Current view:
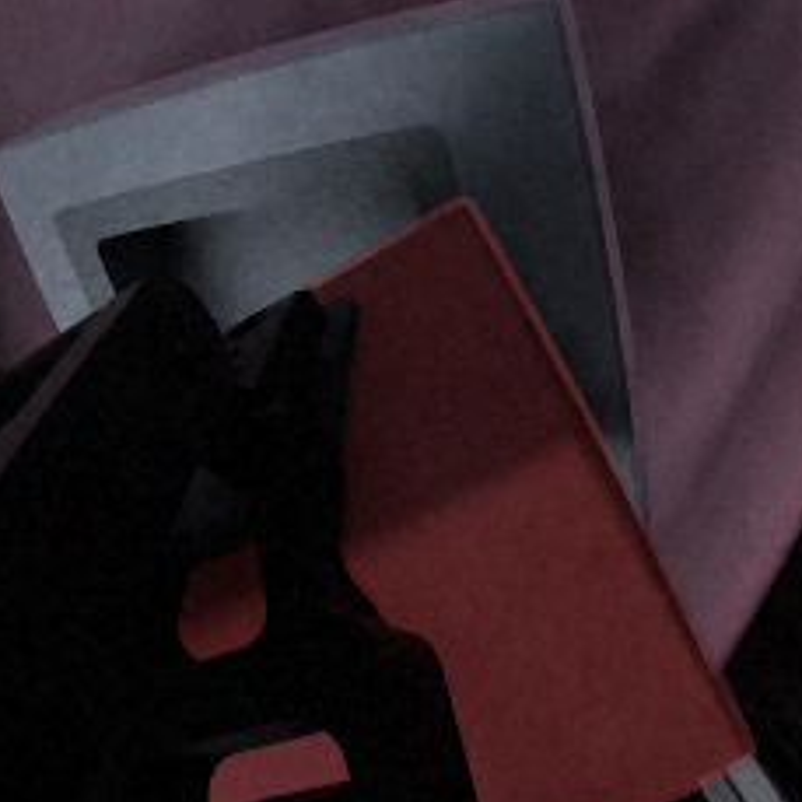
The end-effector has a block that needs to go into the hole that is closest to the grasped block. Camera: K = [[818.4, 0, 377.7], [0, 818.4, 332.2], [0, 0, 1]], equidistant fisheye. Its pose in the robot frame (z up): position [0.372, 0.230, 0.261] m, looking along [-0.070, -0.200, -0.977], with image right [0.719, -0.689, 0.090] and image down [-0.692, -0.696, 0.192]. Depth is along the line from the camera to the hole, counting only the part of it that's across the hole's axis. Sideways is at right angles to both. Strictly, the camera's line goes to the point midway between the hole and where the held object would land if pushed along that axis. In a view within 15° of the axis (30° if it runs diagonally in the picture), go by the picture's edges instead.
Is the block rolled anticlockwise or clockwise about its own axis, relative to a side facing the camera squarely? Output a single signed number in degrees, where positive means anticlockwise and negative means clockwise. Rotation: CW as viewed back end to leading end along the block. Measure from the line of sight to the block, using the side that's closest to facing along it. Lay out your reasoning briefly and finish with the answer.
Across its leading end, its midline runs from [236, 516] to [555, 347]
Square to the camera, that would run from [205, 460] to [572, 411]
So it's rolled about 24° anticlockwise
=> 24

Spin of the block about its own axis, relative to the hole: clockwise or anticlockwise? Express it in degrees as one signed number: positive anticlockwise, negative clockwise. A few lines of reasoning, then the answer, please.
Across its leading end, its midline runs from [236, 516] to [555, 347]
Matched to the hole, that would run from [213, 482] to [570, 387]
So it's rolled about 15° anticlockwise
=> 15

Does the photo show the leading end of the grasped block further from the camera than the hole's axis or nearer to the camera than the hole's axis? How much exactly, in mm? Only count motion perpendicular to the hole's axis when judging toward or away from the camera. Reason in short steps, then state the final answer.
Leading end at [388, 437], hole at [289, 366]
Gap along the axis ≈ 18.5 mm
Pushed straight in, it lands at [410, 384]
Its miss has a component of 41.4 px nearer to the camera
Scale that way ≈ 3.83 px/mm
Offset = 41.4 / 3.83 = 10.8 mm
=> nearer, 10.8 mm

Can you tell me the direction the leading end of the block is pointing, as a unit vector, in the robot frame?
[0.20, 0.18, -0.96]

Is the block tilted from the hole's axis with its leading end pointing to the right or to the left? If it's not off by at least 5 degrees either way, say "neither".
left

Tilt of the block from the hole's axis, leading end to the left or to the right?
left

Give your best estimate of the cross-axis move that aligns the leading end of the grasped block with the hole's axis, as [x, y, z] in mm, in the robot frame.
[-16.4, 18.8, -8.6]

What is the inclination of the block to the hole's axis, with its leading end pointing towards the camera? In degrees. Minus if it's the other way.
-11

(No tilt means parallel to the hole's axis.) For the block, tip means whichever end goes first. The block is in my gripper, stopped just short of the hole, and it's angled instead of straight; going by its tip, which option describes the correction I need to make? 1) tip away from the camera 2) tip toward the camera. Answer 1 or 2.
2
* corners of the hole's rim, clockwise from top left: [92, 240], [407, 175], [489, 489], [208, 500]
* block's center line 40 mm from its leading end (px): [408, 588]
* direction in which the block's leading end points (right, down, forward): [-0.06, -0.45, 0.89]
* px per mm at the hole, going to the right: 4.7
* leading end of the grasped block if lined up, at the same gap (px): [257, 416]
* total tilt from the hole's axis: 19 degrees
